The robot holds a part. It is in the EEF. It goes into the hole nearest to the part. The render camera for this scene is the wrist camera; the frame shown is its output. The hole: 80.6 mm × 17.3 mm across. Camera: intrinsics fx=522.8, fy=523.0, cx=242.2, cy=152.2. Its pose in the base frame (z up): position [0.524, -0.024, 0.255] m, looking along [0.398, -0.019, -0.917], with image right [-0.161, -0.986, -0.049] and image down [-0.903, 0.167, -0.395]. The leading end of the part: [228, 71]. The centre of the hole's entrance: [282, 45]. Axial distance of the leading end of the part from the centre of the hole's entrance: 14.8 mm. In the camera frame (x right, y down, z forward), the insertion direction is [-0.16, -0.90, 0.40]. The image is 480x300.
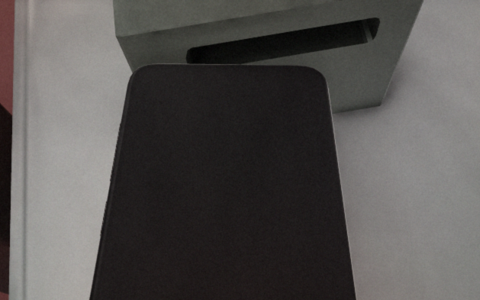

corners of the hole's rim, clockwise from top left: [183, 49], [381, 16], [374, 41], [189, 72]
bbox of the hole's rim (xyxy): [183, 16, 381, 72]
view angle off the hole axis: 56.1°
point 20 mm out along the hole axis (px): [292, 86]
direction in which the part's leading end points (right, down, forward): [-0.01, -0.80, 0.59]
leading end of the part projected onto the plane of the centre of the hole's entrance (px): [222, 40]
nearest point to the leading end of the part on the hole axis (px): [289, 75]
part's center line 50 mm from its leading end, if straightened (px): [249, 193]
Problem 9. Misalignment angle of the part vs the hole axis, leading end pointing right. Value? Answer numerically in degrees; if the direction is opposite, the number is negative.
6.9
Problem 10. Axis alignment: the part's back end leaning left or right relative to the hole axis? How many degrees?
left, 6.9°
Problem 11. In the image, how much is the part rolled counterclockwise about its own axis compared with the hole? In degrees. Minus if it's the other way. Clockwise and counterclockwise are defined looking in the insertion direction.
-5.0
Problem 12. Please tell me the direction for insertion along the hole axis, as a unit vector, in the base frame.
[1.00, 0.00, 0.00]
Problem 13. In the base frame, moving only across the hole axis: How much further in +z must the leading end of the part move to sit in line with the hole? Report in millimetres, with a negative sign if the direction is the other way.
-10.1
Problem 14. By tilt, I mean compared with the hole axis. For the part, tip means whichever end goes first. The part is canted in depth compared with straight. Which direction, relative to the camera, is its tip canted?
Away from the camera
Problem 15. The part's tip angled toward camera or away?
away
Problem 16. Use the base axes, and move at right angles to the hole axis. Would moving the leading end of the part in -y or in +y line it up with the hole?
-y
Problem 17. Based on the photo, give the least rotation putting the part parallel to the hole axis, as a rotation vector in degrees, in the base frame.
[0, -13, 8]
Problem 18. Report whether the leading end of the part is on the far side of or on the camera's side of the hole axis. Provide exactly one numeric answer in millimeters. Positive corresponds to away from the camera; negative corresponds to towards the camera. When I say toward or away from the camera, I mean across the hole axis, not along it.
-12.2
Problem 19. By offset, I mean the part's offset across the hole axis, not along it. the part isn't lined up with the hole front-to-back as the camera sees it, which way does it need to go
back, away from the camera
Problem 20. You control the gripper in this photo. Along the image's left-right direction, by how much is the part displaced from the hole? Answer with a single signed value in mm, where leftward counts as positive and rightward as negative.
+23.4 mm
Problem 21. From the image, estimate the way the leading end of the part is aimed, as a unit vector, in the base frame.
[0.96, -0.14, -0.23]
